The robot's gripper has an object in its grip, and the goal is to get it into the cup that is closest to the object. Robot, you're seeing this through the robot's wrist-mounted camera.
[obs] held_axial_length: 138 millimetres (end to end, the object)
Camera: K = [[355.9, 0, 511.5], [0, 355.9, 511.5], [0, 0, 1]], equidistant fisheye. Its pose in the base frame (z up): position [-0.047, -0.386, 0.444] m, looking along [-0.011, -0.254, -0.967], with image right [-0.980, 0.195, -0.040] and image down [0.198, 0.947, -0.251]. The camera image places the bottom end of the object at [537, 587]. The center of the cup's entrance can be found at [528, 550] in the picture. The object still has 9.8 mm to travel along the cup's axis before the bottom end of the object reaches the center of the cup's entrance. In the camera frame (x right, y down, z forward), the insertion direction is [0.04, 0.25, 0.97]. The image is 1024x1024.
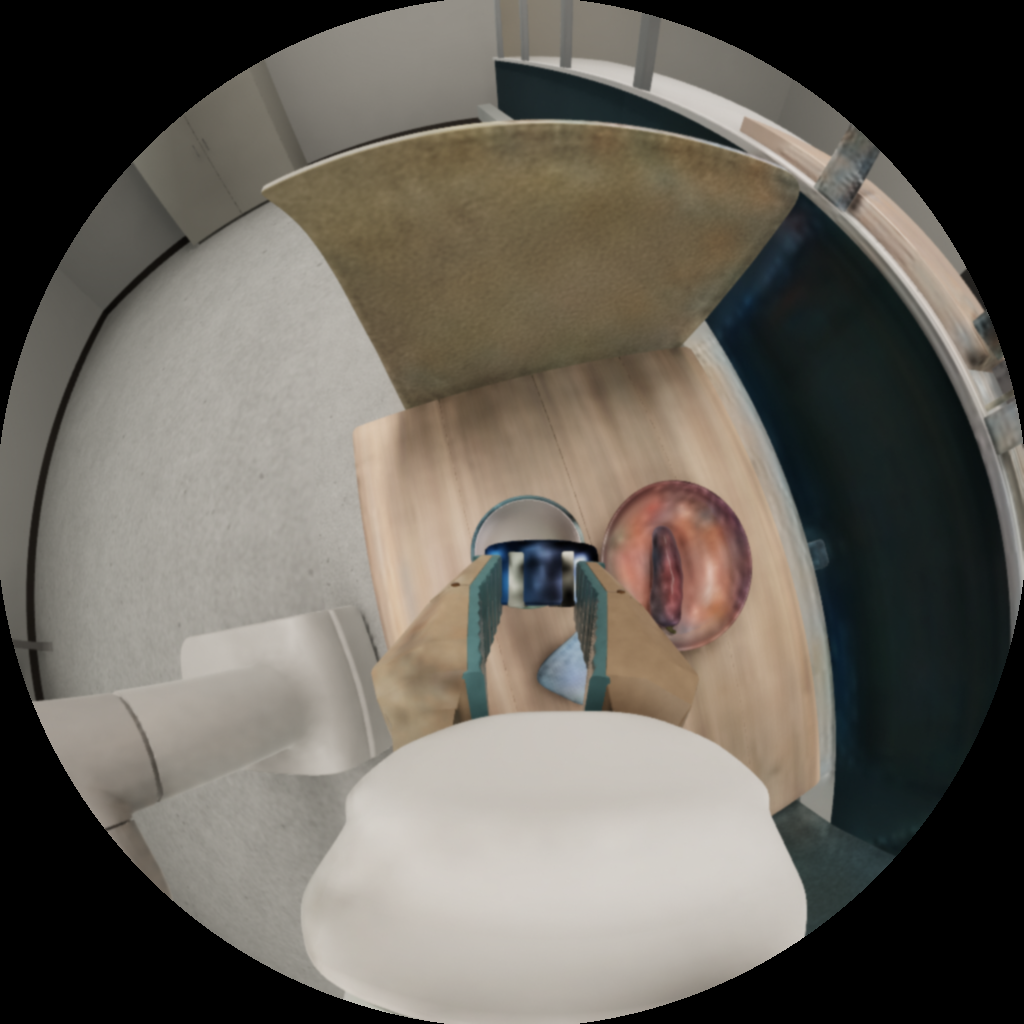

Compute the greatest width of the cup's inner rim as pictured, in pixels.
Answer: 109 px
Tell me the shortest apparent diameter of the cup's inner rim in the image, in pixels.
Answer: 106 px
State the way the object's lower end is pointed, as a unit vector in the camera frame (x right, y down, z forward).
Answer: [0.06, 0.26, 0.96]
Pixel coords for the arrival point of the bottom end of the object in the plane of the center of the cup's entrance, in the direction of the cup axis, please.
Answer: [537, 588]
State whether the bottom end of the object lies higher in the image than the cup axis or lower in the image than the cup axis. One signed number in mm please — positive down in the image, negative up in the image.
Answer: 34.0
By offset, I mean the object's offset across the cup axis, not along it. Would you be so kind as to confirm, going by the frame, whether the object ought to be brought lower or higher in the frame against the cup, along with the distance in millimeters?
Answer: Higher, 34.0 mm
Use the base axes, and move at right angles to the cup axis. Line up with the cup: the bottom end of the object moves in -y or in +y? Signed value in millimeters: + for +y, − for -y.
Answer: -34.9
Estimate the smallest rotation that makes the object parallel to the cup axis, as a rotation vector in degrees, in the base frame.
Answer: [-1, -1, 0]
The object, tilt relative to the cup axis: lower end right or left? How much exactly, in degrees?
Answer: Right, 1 degree
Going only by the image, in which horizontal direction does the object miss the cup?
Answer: Rightward
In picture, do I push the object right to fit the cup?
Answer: No
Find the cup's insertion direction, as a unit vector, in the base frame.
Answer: [0.00, 0.00, -1.00]
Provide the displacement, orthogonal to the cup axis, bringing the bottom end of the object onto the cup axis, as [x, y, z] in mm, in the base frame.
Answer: [0.9, -34.9, 0.0]
